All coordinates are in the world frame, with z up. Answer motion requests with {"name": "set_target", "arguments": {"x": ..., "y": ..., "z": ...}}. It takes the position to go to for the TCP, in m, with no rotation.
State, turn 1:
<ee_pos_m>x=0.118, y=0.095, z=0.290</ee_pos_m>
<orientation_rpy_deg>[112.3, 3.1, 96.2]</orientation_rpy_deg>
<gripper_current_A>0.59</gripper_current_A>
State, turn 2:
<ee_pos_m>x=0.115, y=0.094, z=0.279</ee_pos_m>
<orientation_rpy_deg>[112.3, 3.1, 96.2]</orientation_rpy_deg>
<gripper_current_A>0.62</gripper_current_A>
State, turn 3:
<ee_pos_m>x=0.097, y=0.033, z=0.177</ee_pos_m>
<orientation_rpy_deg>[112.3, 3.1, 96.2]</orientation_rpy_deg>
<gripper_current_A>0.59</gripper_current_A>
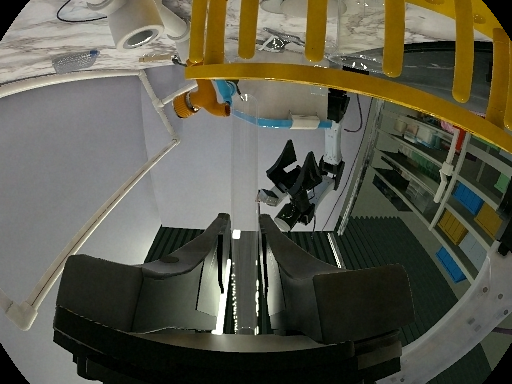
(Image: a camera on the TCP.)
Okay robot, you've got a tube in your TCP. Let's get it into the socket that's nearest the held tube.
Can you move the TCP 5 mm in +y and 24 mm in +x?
{"name": "set_target", "arguments": {"x": 0.121, "y": 0.038, "z": 0.177}}
